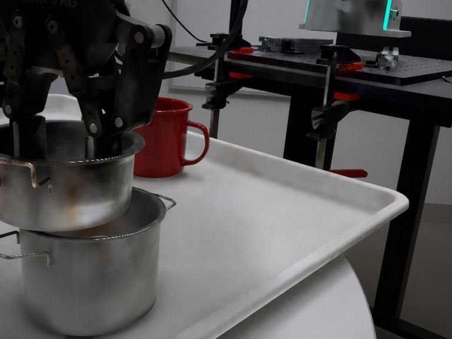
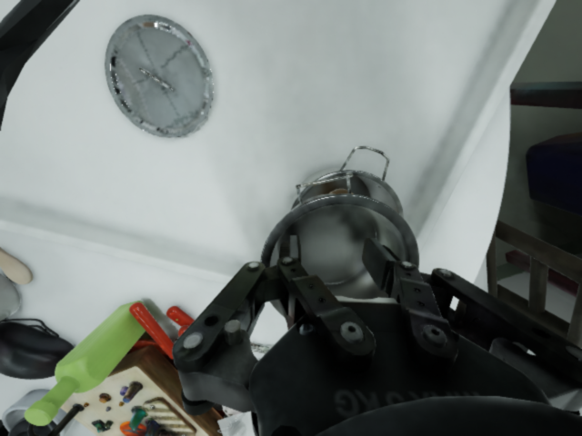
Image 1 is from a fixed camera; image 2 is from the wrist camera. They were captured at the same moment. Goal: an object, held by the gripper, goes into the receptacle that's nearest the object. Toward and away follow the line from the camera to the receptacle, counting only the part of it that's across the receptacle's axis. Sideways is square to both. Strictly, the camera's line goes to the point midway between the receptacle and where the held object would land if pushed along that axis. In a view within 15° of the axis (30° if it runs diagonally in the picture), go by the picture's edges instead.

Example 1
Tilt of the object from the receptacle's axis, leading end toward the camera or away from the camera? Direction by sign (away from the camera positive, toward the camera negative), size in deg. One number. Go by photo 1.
0
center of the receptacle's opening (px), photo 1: (92, 206)
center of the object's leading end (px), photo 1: (62, 205)
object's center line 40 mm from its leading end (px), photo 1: (61, 145)
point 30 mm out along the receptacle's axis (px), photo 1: (92, 163)
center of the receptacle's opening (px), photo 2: (345, 229)
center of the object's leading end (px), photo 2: (327, 243)
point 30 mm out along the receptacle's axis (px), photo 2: (355, 244)
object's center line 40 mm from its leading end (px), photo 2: (337, 268)
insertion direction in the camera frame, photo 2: [0.01, -0.31, 0.95]
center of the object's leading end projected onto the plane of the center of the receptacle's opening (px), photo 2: (327, 242)
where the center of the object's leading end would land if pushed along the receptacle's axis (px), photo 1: (62, 208)
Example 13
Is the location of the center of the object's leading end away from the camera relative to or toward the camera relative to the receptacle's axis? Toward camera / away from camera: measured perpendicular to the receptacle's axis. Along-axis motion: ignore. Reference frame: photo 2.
away
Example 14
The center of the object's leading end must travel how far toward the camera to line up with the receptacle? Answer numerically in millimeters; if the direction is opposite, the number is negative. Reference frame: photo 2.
+4.0
